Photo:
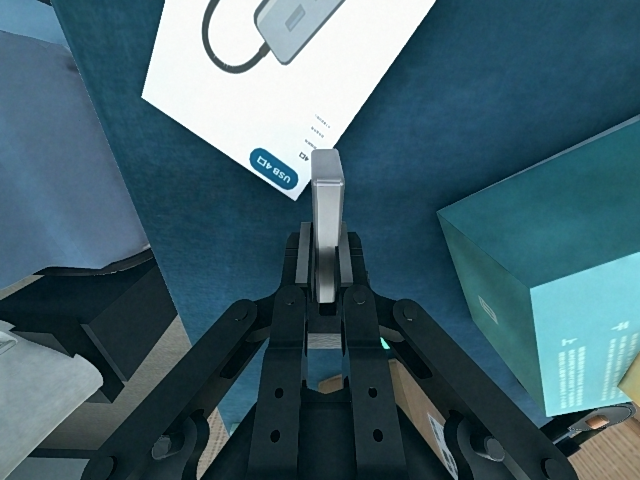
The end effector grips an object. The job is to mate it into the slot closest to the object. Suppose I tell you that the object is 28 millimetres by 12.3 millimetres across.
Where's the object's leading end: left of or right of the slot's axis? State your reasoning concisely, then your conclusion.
Leading end at (324, 285), slot at (327, 295)
Gap along the axis ≈ 3.3 mm
Pushed straight in, it lands at (324, 288)
Its miss has a component of 2.6 px left
Scale that way ≈ 1.37 px/mm
Offset = 2.6 / 1.37 = 1.9 mm
Answer: Left
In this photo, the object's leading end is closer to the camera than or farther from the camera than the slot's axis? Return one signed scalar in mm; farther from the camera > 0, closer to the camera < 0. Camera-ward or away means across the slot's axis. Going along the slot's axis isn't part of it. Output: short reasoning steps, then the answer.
Leading end at (324, 285), slot at (327, 295)
Gap along the axis ≈ 3.3 mm
Pushed straight in, it lands at (324, 288)
Its miss has a component of 7.8 px farther from the camera
Scale that way ≈ 1.25 px/mm
Offset = 7.8 / 1.25 = 6.2 mm
Answer: 6.2
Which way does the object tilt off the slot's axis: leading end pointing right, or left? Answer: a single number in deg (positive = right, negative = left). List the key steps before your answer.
Leading end at (324, 285)
50 mm back along its center line: (325, 238)
If it were straight, that would be at (324, 239)
The difference has a component of 1.3 px right
At about 1.82 px/mm, that's 1.3 / 1.82 = 0.7 mm
Its back end leans asin(0.7 / 50) = 1° that way, so its leading end points left
Answer: -1
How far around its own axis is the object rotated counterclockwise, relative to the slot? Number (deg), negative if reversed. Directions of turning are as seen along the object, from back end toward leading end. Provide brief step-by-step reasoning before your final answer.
Across its leading end, its midline runs from (316, 286) to (333, 285)
Matched to the slot, that would run from (316, 285) to (333, 285)
So it's rolled about 2° counterclockwise
Answer: 2
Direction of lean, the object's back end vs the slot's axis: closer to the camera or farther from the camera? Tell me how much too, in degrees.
Farther, 1 degree
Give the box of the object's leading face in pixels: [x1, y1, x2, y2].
[316, 269, 334, 304]
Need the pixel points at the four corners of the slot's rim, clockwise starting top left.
(318, 278), (335, 278), (337, 315), (318, 315)
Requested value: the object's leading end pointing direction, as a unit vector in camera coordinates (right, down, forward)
[0.01, 0.68, 0.73]
